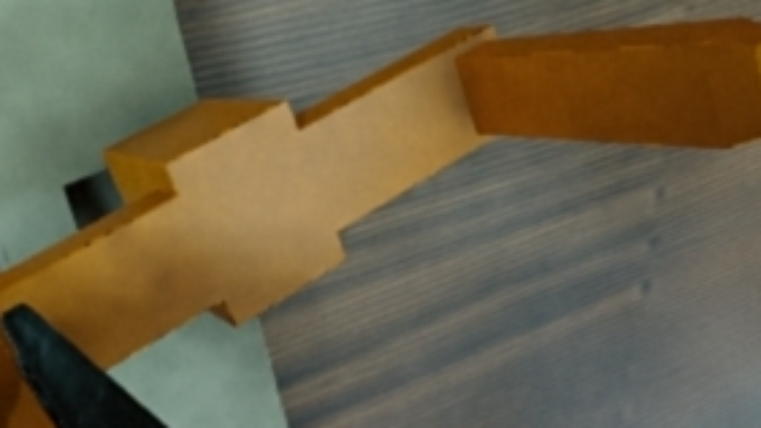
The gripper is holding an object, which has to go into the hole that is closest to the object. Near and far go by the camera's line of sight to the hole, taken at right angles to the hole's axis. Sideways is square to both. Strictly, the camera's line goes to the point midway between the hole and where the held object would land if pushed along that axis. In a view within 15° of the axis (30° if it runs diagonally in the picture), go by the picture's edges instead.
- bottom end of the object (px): [182, 192]
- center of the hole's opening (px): [144, 235]
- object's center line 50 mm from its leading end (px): [334, 235]
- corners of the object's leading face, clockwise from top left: [100, 150], [203, 98], [257, 230], [162, 285]
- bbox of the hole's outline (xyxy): [62, 141, 218, 328]
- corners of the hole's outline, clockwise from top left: [62, 185], [179, 141], [218, 280], [111, 328]
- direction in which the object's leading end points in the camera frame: [-0.40, -0.13, 0.91]
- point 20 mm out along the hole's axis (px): [185, 264]
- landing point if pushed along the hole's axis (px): [179, 190]

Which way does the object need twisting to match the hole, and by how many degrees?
Clockwise, 6°

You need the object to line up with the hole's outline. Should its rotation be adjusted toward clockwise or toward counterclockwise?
It should be adjusted toward clockwise.

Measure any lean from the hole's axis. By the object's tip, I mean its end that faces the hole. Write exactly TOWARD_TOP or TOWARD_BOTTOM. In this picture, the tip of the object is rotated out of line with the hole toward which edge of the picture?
TOWARD_BOTTOM

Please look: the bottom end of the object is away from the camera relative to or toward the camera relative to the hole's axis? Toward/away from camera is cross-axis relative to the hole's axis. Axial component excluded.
away

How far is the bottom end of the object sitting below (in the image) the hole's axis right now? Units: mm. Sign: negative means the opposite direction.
-10.5

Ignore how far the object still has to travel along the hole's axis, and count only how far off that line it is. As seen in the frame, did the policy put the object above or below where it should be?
Above
